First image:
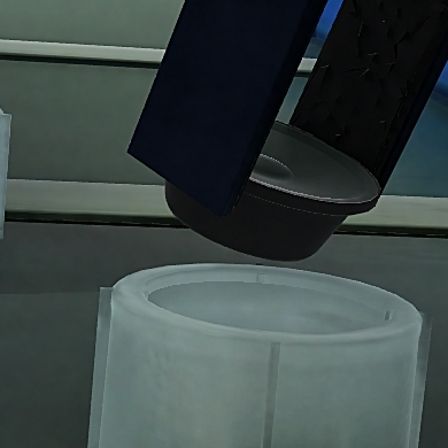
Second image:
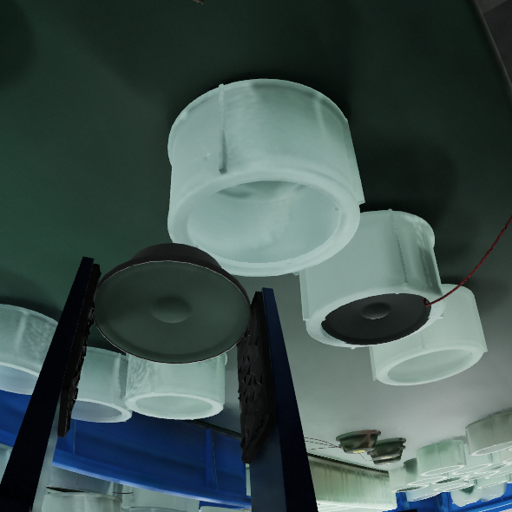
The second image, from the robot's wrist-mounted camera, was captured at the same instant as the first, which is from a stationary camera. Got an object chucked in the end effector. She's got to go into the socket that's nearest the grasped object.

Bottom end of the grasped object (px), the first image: (237, 231)
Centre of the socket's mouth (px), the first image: (267, 299)
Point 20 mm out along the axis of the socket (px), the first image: (276, 202)
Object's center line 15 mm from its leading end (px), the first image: (261, 168)
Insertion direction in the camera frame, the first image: [-0.10, 0.97, 0.22]
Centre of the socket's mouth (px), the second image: (264, 230)
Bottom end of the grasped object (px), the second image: (174, 275)
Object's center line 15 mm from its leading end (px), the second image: (171, 307)
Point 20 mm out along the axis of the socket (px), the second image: (267, 284)
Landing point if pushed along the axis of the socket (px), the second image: (175, 261)
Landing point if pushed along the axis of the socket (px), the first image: (235, 258)

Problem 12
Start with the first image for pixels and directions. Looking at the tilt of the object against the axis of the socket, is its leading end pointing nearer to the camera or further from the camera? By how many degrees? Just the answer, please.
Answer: Further, 7 deg

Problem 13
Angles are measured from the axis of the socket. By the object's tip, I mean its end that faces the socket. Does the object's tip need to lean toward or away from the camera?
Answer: It needs to lean toward the camera.

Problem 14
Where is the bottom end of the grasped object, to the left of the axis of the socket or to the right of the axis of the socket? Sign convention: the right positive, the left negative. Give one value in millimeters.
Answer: -7.5

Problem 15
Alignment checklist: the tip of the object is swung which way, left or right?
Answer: left

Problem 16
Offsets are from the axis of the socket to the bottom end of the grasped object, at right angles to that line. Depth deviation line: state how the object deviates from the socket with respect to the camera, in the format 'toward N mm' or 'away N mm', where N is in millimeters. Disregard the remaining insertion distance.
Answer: away 35.2 mm

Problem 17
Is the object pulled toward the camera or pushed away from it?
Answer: pushed

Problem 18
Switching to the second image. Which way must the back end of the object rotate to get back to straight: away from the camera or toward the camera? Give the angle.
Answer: Away from the camera, 16°

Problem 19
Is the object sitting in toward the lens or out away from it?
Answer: out
